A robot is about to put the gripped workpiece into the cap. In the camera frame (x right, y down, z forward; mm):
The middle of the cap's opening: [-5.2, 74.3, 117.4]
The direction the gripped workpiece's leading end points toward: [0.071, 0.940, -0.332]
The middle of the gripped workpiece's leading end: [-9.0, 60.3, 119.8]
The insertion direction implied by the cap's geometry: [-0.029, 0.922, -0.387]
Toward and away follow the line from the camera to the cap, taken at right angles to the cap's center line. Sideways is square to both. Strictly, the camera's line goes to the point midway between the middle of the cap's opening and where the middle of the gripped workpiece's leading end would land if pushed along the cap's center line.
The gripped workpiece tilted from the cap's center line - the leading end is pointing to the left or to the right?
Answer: right
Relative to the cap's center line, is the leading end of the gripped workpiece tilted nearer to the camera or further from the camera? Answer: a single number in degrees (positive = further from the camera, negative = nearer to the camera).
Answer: 3
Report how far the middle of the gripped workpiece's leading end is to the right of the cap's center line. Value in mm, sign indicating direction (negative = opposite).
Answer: -4.4
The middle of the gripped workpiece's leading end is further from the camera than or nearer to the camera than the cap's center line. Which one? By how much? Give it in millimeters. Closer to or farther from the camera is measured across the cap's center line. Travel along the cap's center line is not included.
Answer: 2.9 mm nearer
